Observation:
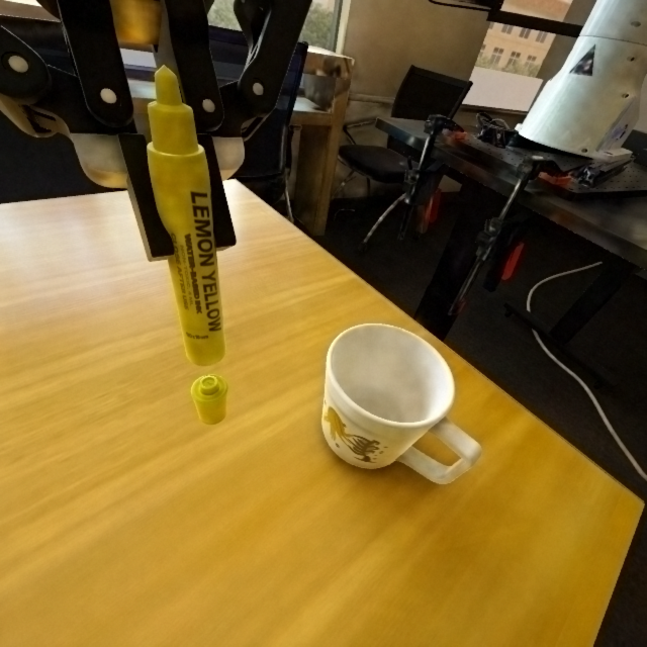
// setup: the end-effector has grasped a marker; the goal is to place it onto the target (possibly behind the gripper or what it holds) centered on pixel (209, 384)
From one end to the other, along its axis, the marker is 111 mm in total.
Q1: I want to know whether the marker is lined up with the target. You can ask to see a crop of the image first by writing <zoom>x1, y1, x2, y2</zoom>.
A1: <zoom>160, 310, 280, 430</zoom>
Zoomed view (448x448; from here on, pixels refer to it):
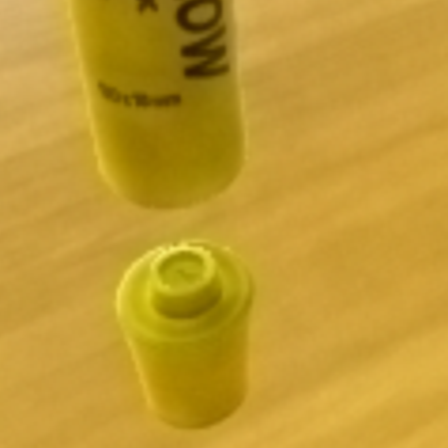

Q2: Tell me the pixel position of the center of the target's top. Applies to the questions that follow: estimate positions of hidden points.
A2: (183, 277)

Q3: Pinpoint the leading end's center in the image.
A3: (175, 159)

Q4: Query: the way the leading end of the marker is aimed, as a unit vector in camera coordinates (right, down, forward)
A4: [-0.15, 0.72, 0.68]

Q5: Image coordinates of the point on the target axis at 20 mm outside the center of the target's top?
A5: (171, 184)

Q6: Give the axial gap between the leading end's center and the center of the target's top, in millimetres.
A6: 21.1 mm

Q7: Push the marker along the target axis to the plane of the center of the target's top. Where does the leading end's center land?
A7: (188, 258)

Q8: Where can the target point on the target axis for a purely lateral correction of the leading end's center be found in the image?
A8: (170, 178)

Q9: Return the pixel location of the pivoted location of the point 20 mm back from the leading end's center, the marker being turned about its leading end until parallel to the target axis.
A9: (161, 46)

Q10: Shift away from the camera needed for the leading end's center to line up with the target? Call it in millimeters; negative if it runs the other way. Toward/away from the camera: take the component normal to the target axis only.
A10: -3.2

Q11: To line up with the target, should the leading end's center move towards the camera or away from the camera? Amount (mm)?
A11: towards, 3.2 mm
